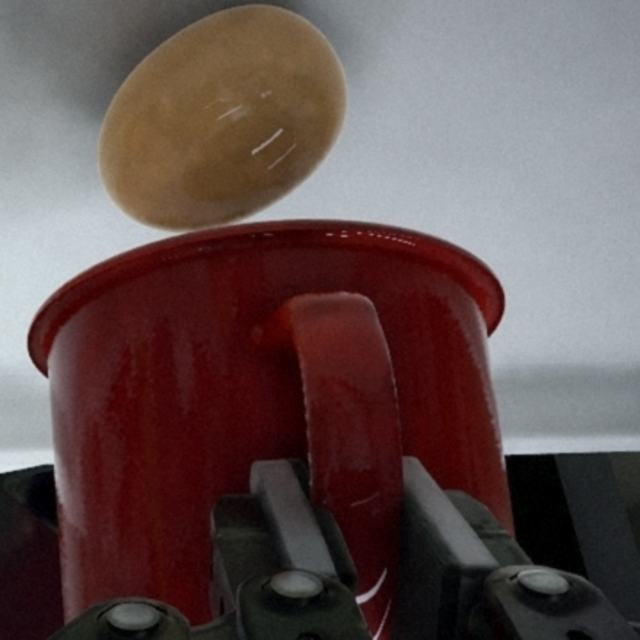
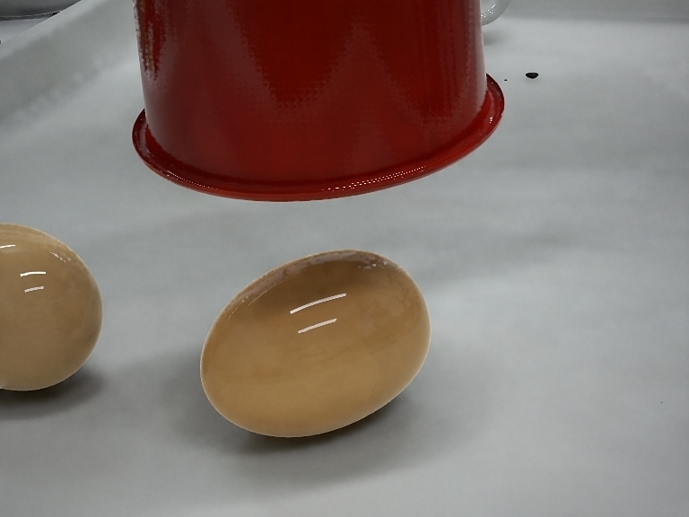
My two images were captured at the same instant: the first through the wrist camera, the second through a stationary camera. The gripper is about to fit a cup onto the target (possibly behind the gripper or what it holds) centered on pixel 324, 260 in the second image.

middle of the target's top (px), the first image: (238, 196)
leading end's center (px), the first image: (255, 324)
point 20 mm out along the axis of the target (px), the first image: (249, 272)
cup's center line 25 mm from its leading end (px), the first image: (267, 443)
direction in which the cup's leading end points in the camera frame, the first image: [-0.02, -0.92, 0.38]
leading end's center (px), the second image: (317, 124)
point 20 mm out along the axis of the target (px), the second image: (321, 186)
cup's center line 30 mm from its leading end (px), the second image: (306, 10)
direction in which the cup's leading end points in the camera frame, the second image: [0.08, 0.87, 0.48]
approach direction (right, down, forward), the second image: [0.04, 0.93, 0.37]
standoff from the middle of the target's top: 34.9 mm
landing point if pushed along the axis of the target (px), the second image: (323, 254)
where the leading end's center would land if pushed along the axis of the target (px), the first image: (234, 185)
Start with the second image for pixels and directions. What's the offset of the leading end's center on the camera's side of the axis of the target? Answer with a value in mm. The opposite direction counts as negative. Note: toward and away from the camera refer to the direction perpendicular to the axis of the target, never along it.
-4.1
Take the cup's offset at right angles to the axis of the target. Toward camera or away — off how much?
4.1 mm away from the camera.
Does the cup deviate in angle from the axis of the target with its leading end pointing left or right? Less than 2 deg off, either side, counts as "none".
right
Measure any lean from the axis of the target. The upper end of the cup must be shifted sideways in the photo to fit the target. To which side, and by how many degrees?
Right, 3°
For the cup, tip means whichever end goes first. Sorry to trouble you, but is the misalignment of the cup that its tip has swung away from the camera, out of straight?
Yes
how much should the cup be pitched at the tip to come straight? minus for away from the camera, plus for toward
+7°
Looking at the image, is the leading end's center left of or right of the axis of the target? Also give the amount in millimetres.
left, 0.2 mm
